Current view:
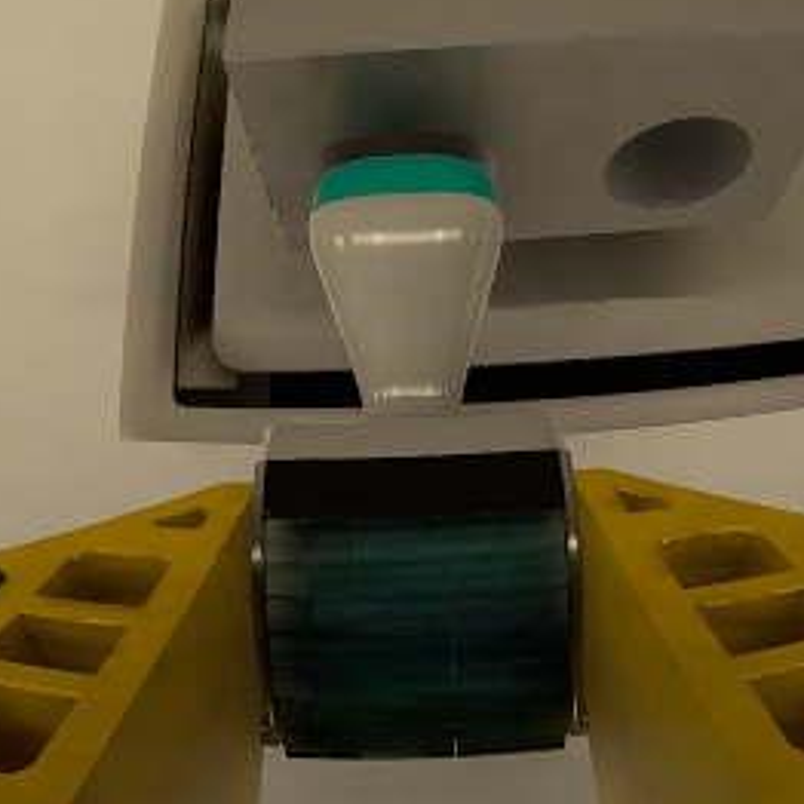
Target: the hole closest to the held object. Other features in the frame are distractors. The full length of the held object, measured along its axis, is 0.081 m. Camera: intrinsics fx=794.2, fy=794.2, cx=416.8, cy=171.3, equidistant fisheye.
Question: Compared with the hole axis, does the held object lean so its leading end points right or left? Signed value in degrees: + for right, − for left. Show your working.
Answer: Leading end at [404, 181]
50 mm back along its center line: [416, 522]
If it were straight, that would be at [421, 519]
The difference has a component of 5.1 px left
At about 8.13 px/mm, that's 5.1 / 8.13 = 0.6 mm
Its tail end leans asin(0.6 / 50) = 1° that way, so its leading end points right
Answer: 1
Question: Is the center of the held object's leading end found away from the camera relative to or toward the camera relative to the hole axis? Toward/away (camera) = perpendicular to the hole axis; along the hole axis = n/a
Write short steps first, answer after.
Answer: Leading end at [404, 181], hole at [403, 184]
Gap along the axis ≈ 5.4 mm
Pushed straight in, it lands at [403, 152]
Its miss has a component of 31.0 px toward the camera
Scale that way ≈ 3.7 px/mm
Offset = 31.0 / 3.7 = 8.4 mm
Answer: Toward
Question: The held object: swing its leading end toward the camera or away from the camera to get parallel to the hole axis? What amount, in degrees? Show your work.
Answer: If it were straight, the held object would be seen about 55° from end-on
It's seen about 59° from end-on
Its tail end leans 59 - 55 = 4° away from the camera, so its leading end points toward the camera
Answer: Away, 4 deg
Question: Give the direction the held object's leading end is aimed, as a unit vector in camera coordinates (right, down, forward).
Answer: [-0.04, -0.85, 0.53]
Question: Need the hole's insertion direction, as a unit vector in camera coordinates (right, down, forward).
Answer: [-0.05, -0.81, 0.58]
